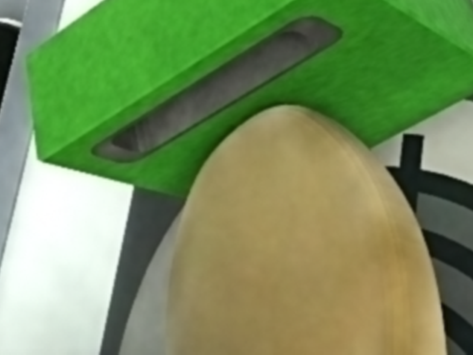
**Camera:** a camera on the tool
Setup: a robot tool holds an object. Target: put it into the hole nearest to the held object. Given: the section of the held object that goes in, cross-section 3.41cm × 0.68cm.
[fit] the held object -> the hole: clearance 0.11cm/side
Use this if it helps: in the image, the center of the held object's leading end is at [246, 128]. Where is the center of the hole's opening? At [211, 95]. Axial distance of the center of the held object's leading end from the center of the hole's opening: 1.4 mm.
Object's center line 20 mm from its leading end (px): [275, 246]
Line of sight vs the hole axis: 63 degrees
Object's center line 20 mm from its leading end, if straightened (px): [281, 254]
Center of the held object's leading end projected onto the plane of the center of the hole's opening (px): [244, 120]
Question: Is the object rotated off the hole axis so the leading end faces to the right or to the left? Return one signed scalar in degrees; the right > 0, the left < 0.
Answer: 2
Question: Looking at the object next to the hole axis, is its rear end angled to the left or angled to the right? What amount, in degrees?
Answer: 2 degrees left
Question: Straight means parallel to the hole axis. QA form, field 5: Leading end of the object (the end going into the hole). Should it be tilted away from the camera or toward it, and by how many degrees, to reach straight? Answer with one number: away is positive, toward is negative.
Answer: -9°
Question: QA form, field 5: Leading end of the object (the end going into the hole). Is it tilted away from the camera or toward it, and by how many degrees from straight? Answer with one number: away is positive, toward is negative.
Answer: 9°
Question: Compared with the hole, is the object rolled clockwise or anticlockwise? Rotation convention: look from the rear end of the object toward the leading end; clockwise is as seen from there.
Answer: Anticlockwise
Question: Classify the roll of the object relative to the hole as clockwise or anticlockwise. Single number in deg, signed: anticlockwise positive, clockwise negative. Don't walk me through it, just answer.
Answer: 7
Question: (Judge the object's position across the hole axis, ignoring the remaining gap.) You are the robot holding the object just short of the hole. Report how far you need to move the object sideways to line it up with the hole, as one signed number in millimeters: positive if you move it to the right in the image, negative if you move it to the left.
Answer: -3.9 mm
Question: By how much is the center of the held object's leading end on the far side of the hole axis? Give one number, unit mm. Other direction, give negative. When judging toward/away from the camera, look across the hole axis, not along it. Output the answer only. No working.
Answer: 11.2
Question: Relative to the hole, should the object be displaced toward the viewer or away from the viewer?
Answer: Toward the viewer
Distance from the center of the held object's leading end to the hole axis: 11.8 mm
